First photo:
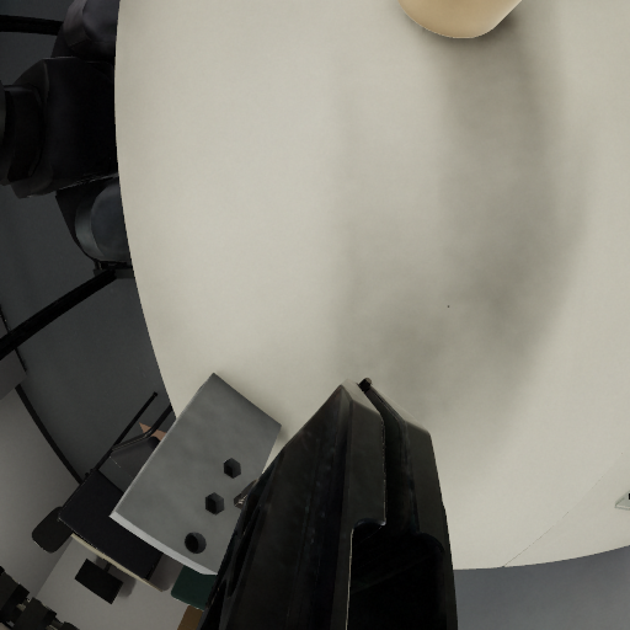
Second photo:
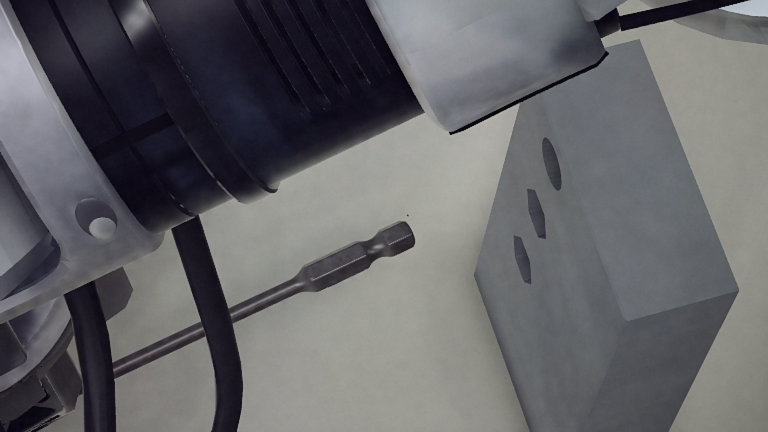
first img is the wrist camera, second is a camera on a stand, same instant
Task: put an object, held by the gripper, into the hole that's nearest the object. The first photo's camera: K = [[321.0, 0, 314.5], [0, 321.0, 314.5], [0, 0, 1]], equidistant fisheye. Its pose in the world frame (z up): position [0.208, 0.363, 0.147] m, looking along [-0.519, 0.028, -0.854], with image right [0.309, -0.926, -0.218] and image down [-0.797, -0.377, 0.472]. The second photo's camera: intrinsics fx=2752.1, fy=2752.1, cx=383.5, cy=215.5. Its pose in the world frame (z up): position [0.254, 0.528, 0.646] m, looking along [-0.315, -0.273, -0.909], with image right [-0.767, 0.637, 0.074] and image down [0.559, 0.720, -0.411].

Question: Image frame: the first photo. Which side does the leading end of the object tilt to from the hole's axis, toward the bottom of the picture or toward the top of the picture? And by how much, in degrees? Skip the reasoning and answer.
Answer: 9 degrees down
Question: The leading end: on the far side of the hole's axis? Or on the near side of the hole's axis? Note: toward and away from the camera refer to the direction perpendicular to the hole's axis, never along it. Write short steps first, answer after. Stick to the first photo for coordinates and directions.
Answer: The first photo: leading end at [239, 503], hole at [214, 503]
The second photo: leading end at [410, 232], hole at [536, 213]
Let g be the gap along the axis, d the offset away from the first photo's camera, and s the offset downward in the first photo
s ≈ 4.3 mm
In the first photo it looks 11.0 mm out along the axis: 0.44 g + 0.9 d - 0.02 s = 11.0
In the second photo it looks 28.4 mm out along the axis: 0.97 g + 0.23 d - 0.07 s = 28.4
Solving: g = 30.2 mm, d = -2.4 mm
Answer: Near side
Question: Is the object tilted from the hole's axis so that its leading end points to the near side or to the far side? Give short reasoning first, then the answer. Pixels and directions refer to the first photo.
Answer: Leading end at [239, 503]
50 mm back along its center line: [285, 461]
If it were straight, that would be at [303, 477]
The difference has a component of 7.0 px to the near side
At about 2.04 px/mm, that's 7.0 / 2.04 = 3.4 mm
Its rear end leans asin(3.4 / 50) = 4° that way, so its leading end points to the far side
Answer: Far side
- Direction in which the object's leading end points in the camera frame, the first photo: [-0.51, 0.72, 0.47]
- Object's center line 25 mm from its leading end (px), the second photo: [310, 278]
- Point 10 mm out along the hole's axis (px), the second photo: [495, 224]
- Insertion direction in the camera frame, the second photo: [0.95, -0.25, 0.19]
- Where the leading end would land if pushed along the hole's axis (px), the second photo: [536, 198]
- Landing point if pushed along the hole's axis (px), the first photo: [214, 511]
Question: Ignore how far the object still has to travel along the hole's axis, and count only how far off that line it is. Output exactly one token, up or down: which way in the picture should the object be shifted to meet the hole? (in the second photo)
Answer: down
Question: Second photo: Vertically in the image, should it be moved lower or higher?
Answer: Lower
